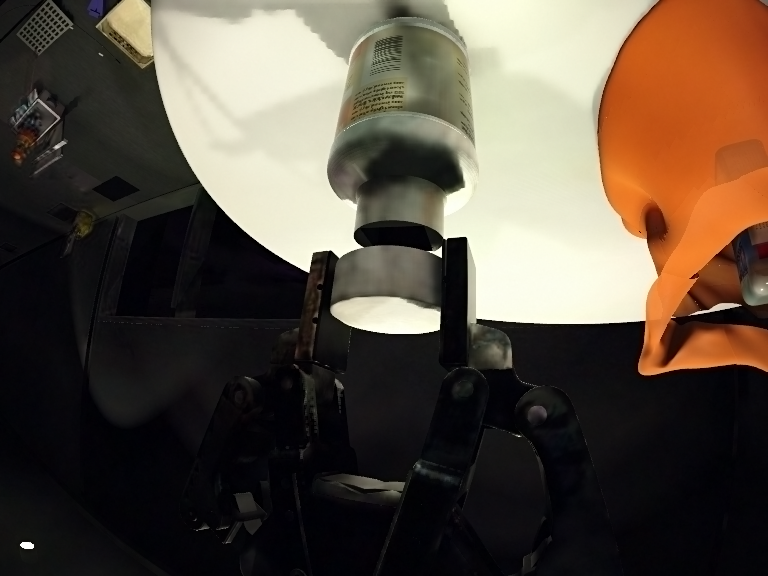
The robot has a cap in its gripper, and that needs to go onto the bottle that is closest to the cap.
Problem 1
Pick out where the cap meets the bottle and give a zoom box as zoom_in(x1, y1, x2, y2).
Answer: zoom_in(270, 180, 460, 370)
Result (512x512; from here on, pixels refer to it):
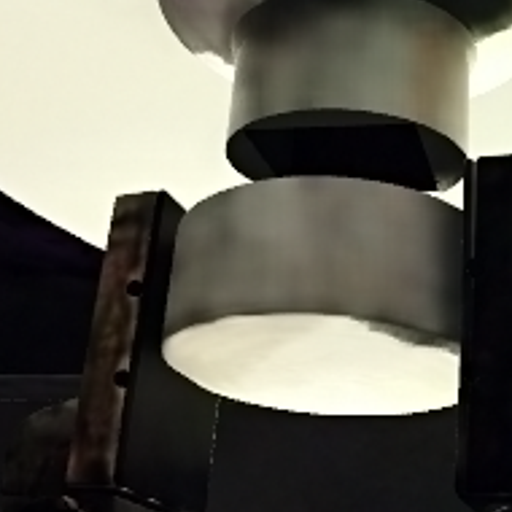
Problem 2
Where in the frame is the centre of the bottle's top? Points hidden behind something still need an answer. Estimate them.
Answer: (346, 162)
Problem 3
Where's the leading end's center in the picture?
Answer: (336, 253)
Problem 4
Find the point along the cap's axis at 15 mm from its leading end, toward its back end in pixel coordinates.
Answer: (327, 370)
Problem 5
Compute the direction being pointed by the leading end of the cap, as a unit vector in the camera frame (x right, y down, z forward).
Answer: [0.08, -0.93, 0.37]
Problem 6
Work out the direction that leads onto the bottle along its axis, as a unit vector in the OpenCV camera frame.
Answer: [0.08, -0.96, 0.26]
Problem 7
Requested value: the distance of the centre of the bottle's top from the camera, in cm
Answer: 12.3 cm
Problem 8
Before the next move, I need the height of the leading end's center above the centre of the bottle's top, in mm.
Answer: 12 mm
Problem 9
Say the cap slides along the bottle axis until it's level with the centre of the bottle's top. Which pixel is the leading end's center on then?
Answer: (342, 162)
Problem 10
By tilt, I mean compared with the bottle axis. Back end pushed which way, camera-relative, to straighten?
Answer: Away from the camera.
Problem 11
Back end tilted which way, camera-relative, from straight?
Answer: Toward the camera.
